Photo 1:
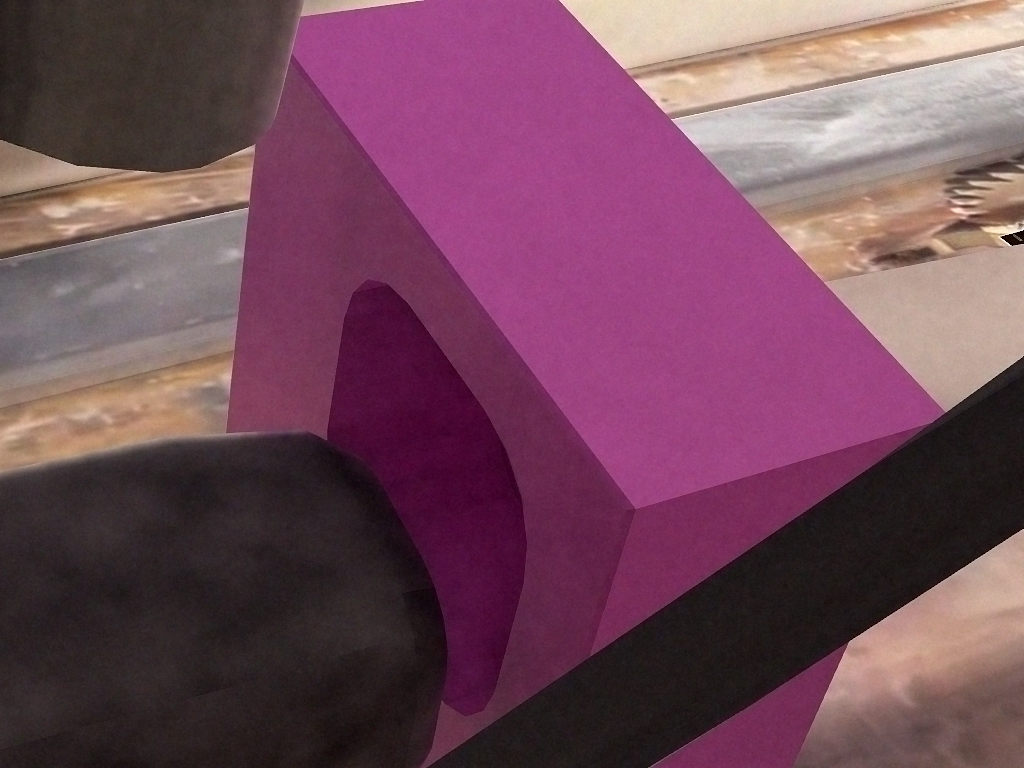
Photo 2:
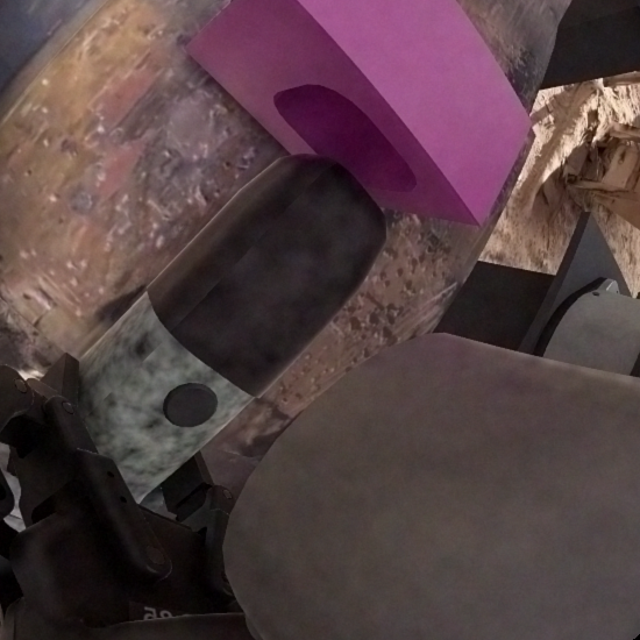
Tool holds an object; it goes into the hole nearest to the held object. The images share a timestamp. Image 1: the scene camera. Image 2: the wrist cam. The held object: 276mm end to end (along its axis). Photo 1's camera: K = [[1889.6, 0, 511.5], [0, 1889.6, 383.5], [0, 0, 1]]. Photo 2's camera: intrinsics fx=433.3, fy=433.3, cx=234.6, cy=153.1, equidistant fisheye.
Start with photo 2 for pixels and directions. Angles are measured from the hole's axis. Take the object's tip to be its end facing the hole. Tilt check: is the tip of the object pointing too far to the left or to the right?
right
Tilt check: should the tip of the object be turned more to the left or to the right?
left
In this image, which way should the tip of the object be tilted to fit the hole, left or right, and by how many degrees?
Left, 4 degrees
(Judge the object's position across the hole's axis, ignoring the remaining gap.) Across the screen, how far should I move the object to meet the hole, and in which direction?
12 mm to the left
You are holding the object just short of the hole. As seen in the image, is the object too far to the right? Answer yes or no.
Yes
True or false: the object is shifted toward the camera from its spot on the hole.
False
